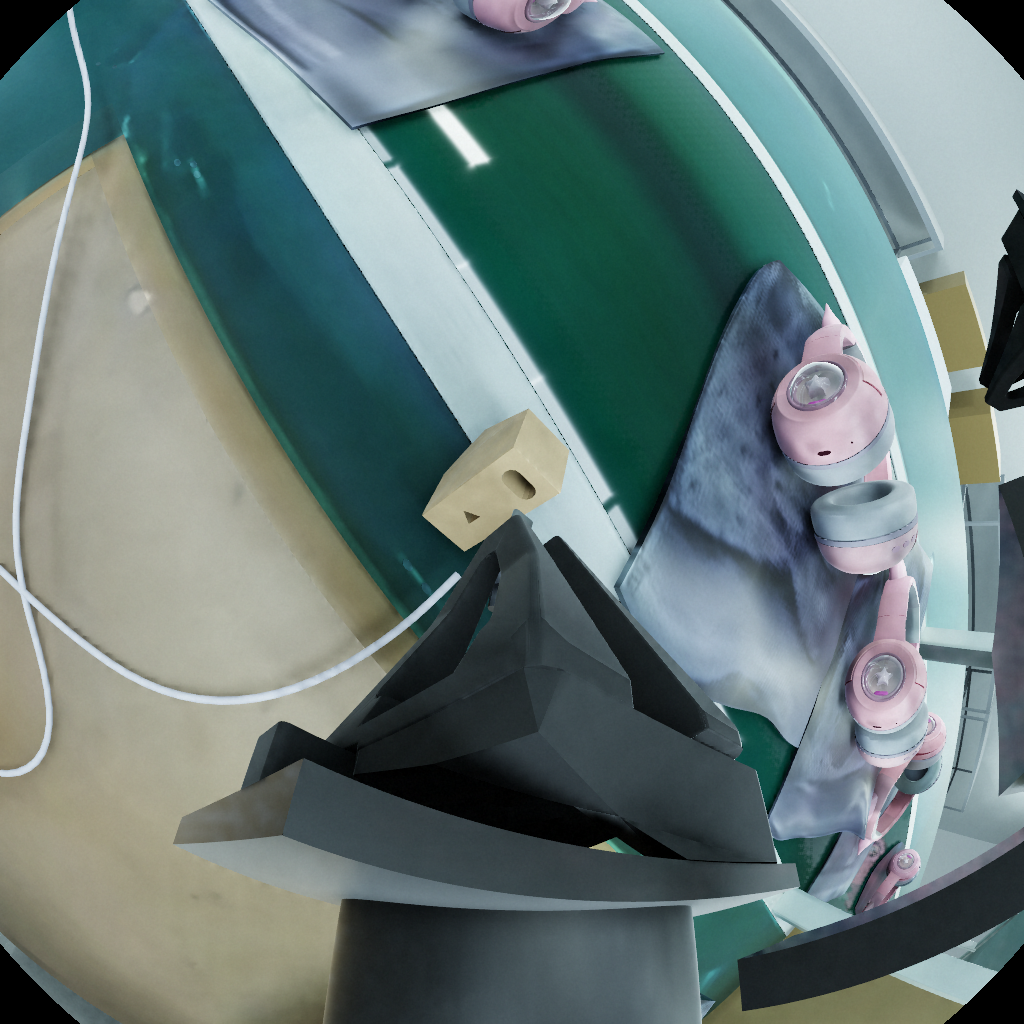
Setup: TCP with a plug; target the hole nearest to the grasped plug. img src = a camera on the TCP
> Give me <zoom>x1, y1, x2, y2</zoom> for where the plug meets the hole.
<zoom>490, 460, 590, 560</zoom>
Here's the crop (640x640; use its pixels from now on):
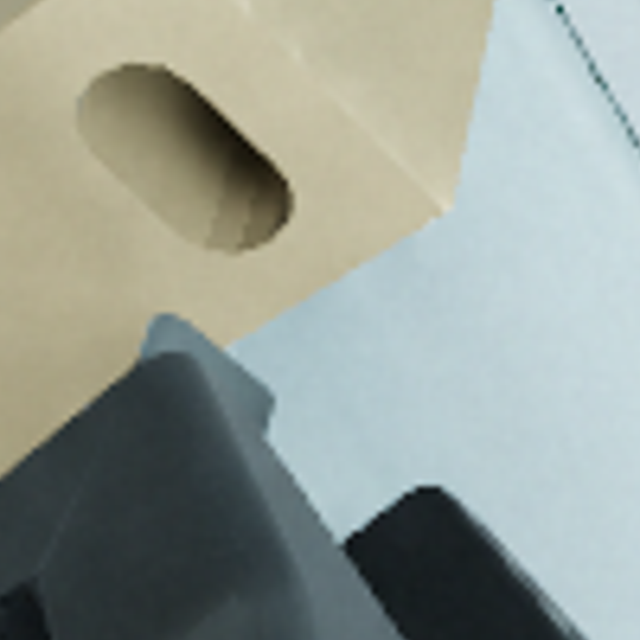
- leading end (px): (212, 363)
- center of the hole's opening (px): (183, 160)
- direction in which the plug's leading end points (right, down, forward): [0.24, -0.73, 0.64]
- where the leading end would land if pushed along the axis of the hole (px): (249, 238)
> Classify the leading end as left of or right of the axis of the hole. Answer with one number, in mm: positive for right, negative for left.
+4.5
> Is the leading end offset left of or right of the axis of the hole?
right
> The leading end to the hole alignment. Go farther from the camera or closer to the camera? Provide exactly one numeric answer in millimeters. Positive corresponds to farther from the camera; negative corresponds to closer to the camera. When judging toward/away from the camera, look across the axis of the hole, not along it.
-3.7
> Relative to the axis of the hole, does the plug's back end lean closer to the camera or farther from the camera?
farther
